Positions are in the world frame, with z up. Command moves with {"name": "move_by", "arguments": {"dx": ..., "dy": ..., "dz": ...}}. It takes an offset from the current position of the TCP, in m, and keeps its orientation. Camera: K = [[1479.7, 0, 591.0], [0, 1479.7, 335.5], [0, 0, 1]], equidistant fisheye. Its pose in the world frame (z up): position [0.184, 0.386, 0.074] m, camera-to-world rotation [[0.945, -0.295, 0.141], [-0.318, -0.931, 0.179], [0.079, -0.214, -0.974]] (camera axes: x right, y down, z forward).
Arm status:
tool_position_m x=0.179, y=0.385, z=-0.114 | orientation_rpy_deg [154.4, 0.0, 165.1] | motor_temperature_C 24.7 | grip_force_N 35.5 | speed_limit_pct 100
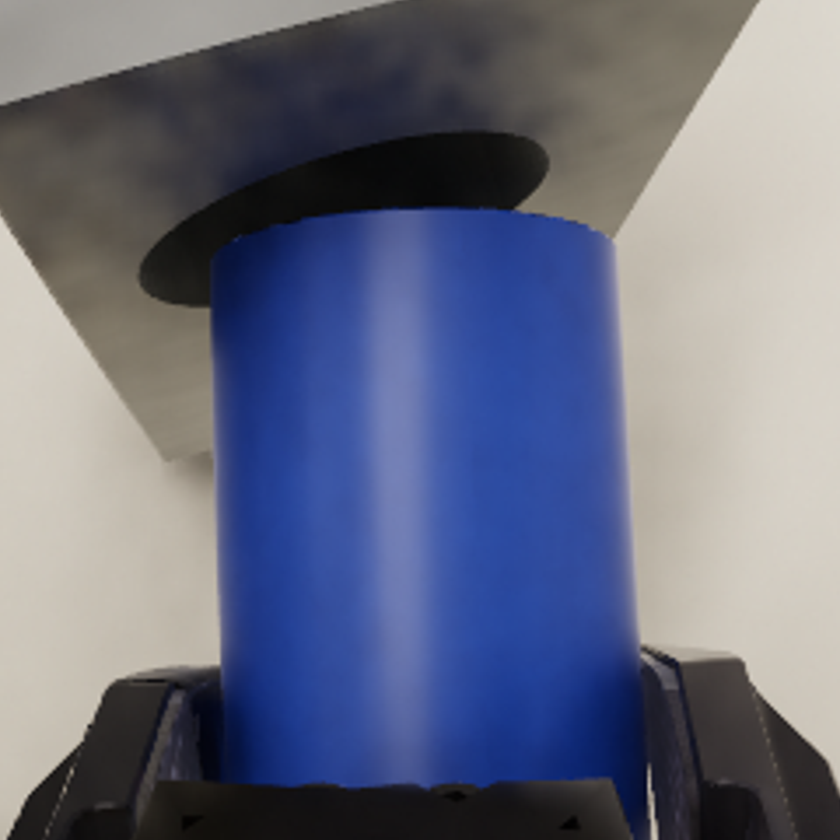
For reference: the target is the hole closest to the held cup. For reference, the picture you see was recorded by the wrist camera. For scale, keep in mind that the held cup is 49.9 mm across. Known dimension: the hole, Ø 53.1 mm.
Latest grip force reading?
35.5 N

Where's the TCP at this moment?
x=0.179, y=0.385, z=-0.114
